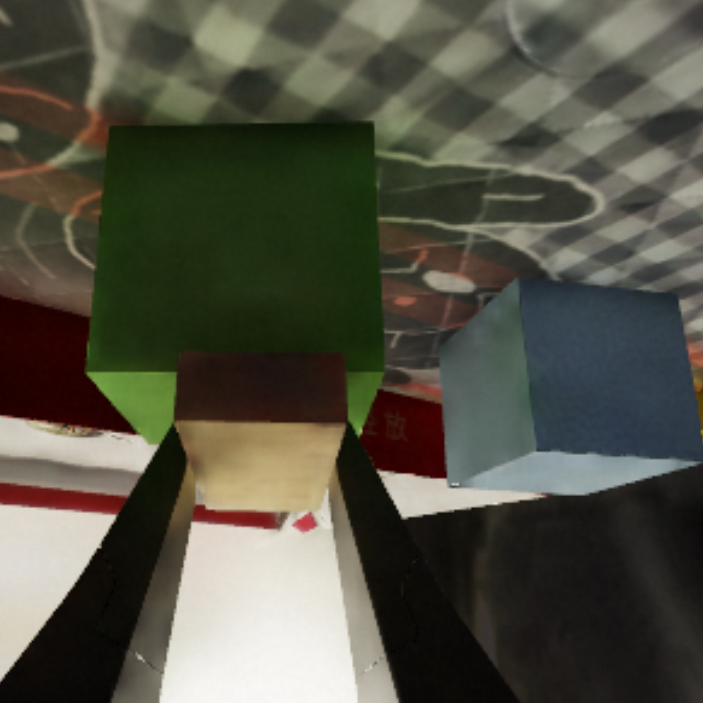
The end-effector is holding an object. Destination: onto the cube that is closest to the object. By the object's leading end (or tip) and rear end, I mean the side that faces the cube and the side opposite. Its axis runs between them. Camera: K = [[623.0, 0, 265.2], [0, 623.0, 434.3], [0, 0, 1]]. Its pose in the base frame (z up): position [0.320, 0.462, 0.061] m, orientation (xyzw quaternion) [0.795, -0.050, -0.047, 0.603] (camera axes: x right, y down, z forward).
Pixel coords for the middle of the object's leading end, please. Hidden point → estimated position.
(263, 416)

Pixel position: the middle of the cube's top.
(244, 416)

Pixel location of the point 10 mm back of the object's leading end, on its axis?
(262, 459)

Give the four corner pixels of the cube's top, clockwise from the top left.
(82, 371), (387, 372), (355, 447), (147, 446)

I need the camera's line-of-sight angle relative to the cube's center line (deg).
73

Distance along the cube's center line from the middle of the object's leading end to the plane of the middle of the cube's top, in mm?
4 mm

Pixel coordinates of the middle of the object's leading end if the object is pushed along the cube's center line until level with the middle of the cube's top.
(263, 398)

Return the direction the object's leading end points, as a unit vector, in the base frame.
[-0.01, -0.09, -1.00]

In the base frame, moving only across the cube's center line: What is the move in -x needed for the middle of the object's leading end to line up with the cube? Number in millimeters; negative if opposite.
7

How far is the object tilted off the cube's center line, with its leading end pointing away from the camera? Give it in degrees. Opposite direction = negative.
5

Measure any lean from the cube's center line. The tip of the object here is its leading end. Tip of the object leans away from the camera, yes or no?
Yes

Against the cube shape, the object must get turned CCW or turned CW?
CCW

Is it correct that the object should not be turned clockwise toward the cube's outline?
Yes

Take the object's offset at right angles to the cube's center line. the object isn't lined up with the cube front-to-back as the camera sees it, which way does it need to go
back, away from the camera

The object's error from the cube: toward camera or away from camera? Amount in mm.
Toward camera, 15 mm.

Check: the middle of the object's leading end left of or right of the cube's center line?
Right

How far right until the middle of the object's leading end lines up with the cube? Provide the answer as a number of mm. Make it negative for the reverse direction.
-4
